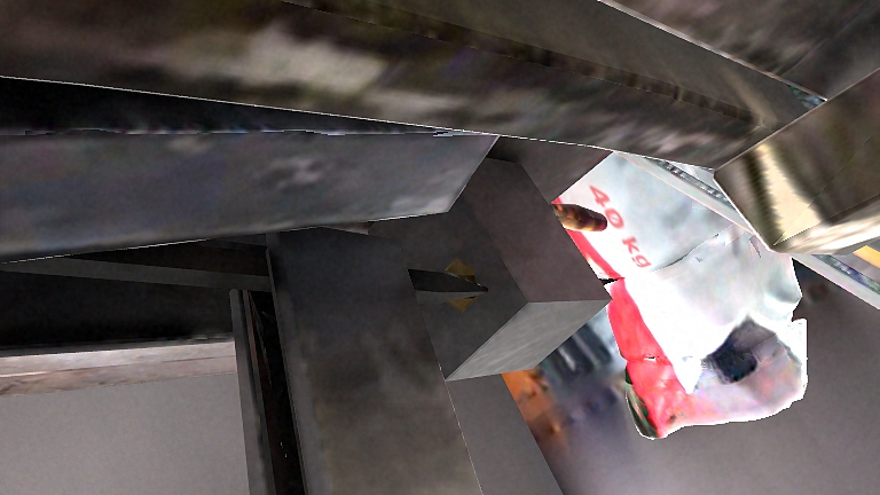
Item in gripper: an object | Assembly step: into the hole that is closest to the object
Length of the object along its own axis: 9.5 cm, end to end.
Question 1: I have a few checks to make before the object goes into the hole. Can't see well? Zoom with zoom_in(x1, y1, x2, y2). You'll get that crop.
zoom_in(390, 180, 570, 360)
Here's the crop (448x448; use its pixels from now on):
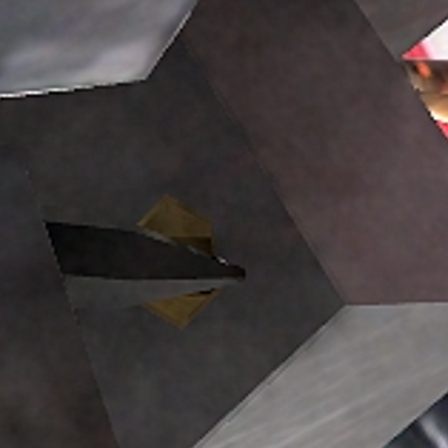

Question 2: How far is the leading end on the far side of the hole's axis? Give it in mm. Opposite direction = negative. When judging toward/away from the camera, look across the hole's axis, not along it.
-9.1

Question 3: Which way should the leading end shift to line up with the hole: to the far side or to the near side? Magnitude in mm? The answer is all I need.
far side, 9.1 mm

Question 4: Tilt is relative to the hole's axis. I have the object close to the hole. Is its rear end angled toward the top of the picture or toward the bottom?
Top

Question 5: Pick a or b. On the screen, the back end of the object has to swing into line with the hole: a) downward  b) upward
a

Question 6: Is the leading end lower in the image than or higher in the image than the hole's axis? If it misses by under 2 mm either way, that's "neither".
neither

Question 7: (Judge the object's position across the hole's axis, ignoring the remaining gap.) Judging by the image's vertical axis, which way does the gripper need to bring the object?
Up

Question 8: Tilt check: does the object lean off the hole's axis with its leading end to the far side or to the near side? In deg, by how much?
near side, 11°

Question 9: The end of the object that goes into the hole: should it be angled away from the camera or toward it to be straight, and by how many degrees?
Away from the camera, 11°

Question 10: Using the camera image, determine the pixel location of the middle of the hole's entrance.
(173, 261)

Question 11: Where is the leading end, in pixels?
(243, 275)

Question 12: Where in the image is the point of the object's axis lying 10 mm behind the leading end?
(147, 265)

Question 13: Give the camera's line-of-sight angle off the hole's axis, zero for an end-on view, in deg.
42°

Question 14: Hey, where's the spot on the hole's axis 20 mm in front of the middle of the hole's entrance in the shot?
(4, 263)

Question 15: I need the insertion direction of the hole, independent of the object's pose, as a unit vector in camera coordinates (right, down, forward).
[0.68, 0.03, 0.73]

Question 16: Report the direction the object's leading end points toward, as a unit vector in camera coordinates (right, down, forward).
[0.80, 0.11, 0.59]

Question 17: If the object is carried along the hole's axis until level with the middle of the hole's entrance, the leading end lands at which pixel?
(255, 274)

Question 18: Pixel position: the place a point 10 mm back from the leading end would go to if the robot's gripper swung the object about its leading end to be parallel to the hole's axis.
(162, 276)
